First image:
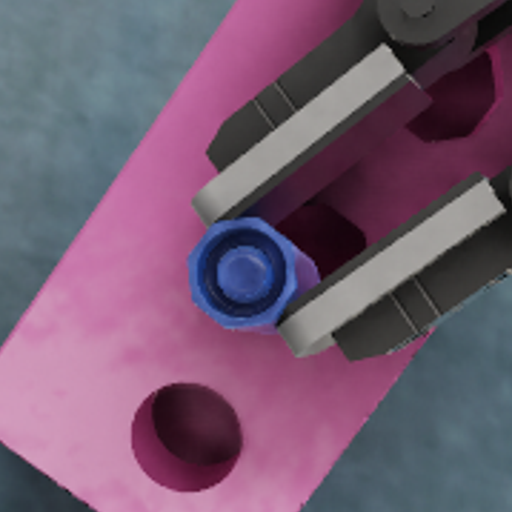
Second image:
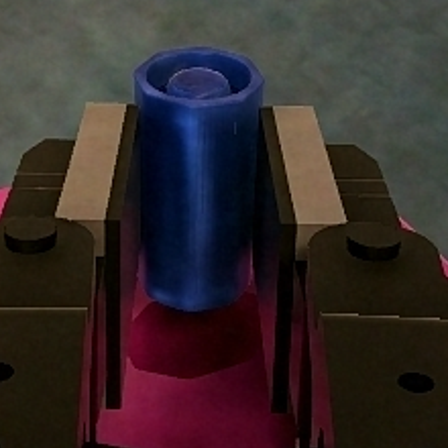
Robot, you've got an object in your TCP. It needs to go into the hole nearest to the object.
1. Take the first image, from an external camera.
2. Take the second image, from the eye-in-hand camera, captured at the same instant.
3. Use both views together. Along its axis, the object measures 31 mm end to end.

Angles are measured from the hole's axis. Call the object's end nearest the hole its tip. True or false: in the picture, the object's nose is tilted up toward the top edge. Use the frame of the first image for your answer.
False
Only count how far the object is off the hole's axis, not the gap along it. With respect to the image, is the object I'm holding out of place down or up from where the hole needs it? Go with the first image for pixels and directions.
down
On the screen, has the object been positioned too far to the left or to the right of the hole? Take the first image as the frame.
It has been positioned too far to the left.
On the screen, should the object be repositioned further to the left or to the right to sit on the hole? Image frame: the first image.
It should be repositioned further to the right.
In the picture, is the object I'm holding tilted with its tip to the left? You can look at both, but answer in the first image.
No
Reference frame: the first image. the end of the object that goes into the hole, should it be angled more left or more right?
left
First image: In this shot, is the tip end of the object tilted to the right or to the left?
It's tilted to the right.
